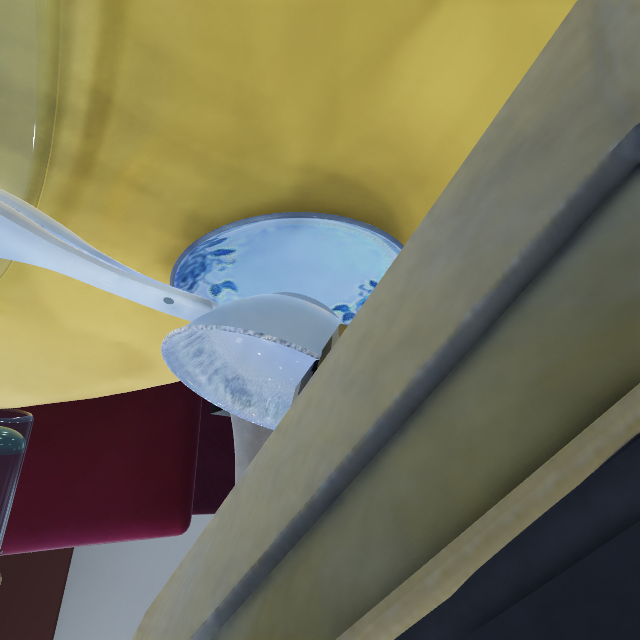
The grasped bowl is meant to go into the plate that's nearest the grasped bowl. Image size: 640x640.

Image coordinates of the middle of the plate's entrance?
[297, 301]
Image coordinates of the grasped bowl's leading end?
[300, 321]
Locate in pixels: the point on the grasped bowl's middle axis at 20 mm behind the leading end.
[289, 350]
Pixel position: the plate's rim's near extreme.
[293, 217]
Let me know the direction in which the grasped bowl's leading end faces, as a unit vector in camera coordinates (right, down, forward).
[0.27, -0.78, 0.56]
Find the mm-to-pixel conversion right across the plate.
1.4
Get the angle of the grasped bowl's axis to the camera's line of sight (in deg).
57
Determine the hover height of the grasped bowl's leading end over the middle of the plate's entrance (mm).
31.2
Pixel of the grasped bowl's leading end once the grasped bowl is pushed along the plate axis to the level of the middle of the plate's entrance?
[298, 276]
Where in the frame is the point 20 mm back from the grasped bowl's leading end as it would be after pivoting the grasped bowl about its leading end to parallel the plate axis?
[301, 353]
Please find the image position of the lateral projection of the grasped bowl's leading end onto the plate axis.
[299, 342]
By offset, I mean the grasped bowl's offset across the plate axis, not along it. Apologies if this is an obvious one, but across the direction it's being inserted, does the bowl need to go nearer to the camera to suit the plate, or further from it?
further
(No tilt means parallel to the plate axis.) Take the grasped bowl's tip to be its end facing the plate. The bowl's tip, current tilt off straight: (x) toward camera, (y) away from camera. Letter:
y
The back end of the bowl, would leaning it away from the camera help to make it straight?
Yes
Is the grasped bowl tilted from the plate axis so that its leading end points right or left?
Right
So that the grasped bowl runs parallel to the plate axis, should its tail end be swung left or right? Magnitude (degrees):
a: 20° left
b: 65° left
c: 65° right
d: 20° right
d
